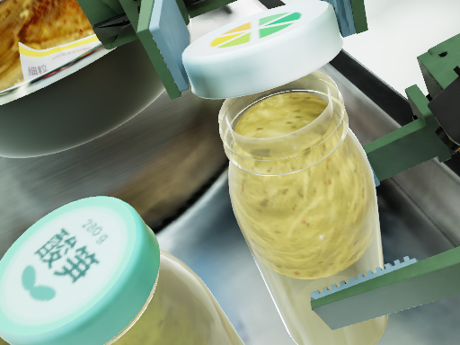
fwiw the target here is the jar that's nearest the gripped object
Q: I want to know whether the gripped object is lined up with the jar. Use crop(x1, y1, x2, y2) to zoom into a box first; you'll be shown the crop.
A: crop(140, 0, 380, 240)
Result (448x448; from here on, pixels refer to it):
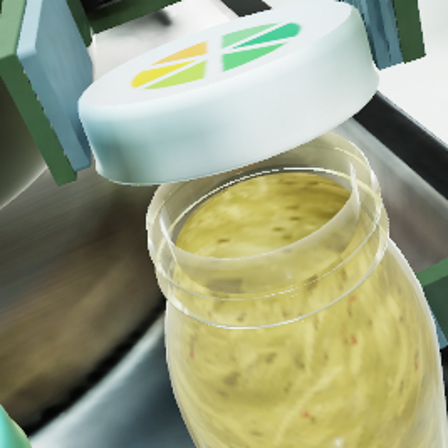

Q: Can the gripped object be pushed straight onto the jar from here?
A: No. Tilt the gripped object's upper end 14° nearer to the camera, pivoting on its leading end. Then slide it straight on.

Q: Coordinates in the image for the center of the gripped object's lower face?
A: [233, 121]

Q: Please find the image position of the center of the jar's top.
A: [252, 189]

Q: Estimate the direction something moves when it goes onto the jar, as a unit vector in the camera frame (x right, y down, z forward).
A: [0.30, 0.69, 0.65]

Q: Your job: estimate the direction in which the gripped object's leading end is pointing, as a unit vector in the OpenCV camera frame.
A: [0.31, 0.83, 0.46]

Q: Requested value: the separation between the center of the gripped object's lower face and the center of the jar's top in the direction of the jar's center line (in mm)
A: 16 mm

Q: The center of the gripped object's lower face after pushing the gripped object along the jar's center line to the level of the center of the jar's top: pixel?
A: [253, 191]
